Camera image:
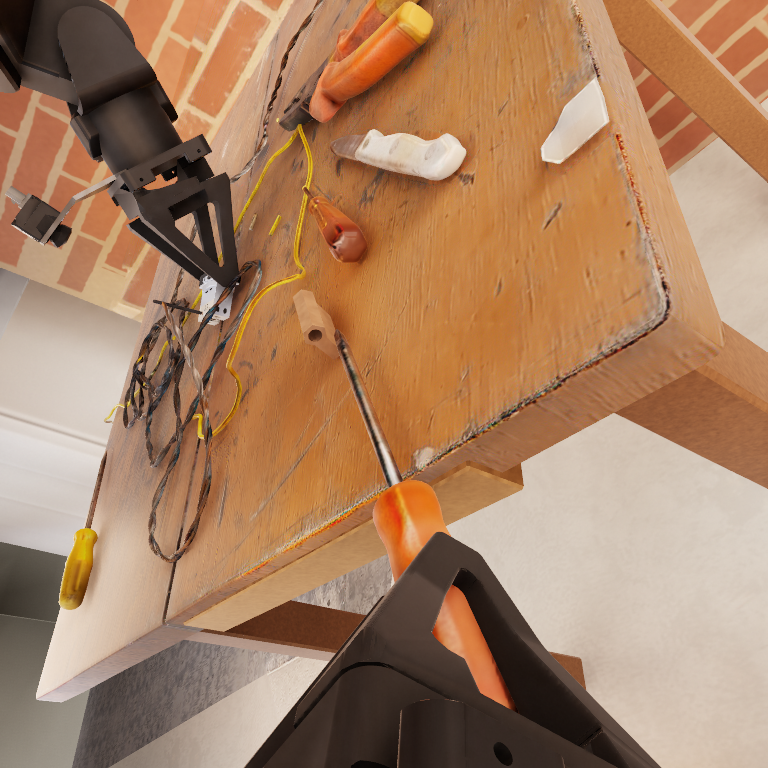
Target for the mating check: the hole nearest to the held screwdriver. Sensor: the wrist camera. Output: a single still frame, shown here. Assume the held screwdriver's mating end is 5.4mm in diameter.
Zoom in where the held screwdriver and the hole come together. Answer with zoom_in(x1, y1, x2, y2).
zoom_in(280, 270, 380, 370)
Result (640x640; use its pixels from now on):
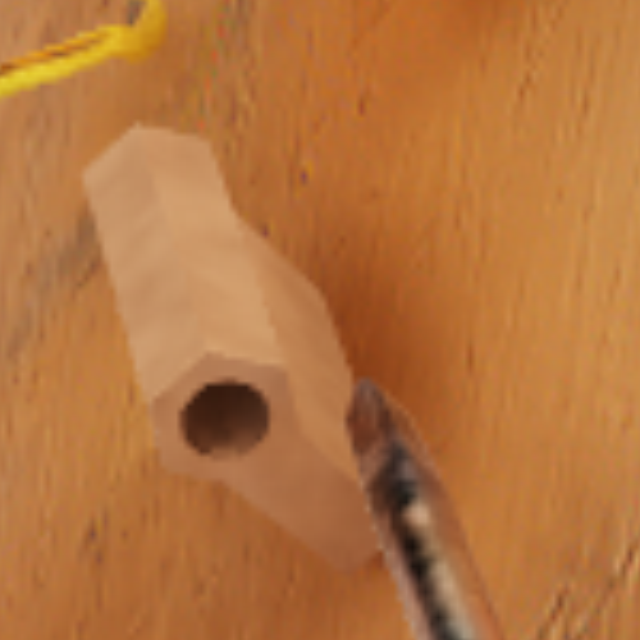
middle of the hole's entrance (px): x=225, y=420
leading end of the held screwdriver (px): x=363, y=383
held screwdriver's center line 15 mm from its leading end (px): x=407, y=496
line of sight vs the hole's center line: 31 degrees
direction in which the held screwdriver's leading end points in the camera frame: [-0.25, -0.57, 0.78]
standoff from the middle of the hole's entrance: 11 mm
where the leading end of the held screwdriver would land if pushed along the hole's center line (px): x=336, y=307
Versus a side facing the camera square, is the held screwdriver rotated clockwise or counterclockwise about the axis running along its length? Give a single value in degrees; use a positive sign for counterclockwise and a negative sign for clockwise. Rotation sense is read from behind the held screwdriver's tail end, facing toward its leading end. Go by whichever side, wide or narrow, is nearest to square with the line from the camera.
+25
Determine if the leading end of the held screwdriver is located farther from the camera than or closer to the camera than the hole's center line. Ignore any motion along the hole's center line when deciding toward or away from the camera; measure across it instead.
closer
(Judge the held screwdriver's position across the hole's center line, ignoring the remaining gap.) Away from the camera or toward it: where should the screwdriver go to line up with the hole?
Away from it
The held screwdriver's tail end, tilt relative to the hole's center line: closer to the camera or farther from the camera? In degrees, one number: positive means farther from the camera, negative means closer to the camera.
+1
